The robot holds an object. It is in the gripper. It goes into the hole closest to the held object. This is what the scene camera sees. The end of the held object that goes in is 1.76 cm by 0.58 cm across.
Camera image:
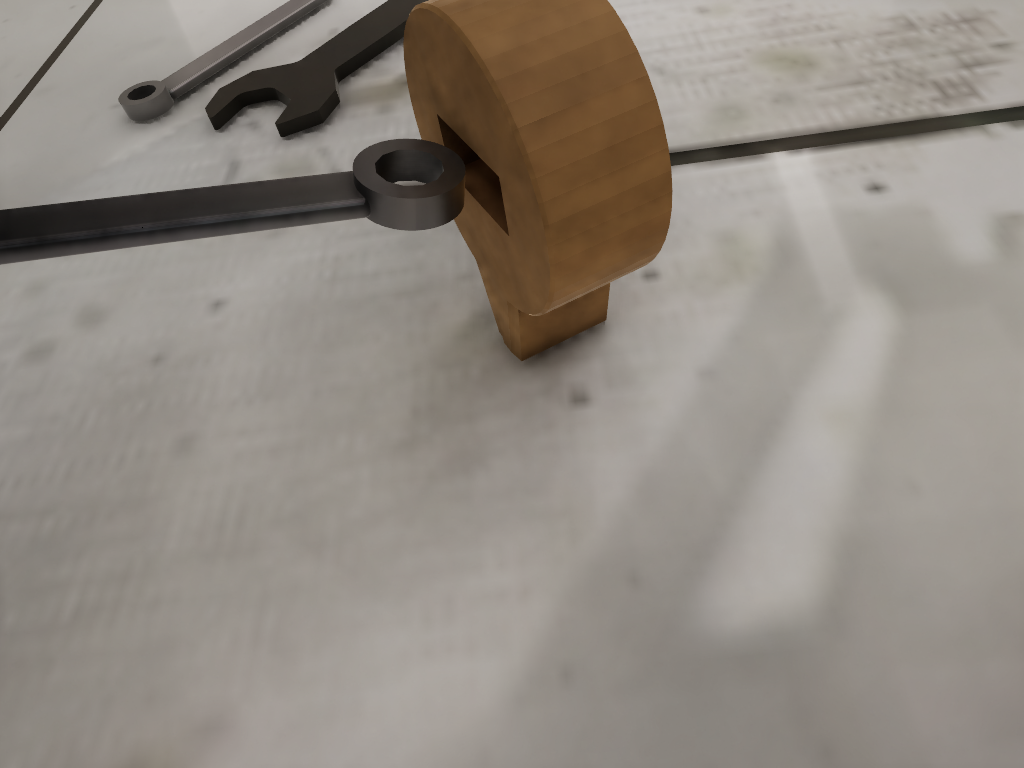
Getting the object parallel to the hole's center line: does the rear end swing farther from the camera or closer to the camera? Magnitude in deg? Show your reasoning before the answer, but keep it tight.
If it were straight, the object would be seen about 75° from end-on
It's seen about 74° from end-on
Its rear end leans 75 - 74 = 1° closer to the camera, so its leading end points farther from the camera
Final answer: 1 degree farther
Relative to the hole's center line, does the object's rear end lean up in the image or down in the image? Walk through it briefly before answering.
Leading end at (462, 176)
50 mm back along its center line: (131, 218)
If it were straight, that would be at (165, 302)
The difference has a component of 90.6 px up in the image
At about 7.22 px/mm, that's 90.6 / 7.22 = 12.5 mm
Its rear end leans asin(12.5 / 50) = 14° that way, so its leading end points down in the image
Final answer: up
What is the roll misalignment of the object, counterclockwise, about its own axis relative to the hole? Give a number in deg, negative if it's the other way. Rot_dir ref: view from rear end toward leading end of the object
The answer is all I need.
-3
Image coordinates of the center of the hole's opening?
(472, 173)
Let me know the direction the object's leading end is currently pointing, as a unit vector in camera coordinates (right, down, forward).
[0.94, -0.20, 0.29]
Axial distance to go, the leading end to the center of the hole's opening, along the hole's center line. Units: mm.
1.7 mm
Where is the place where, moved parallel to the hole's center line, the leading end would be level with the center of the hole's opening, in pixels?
(471, 173)
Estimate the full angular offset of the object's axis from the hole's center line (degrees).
15
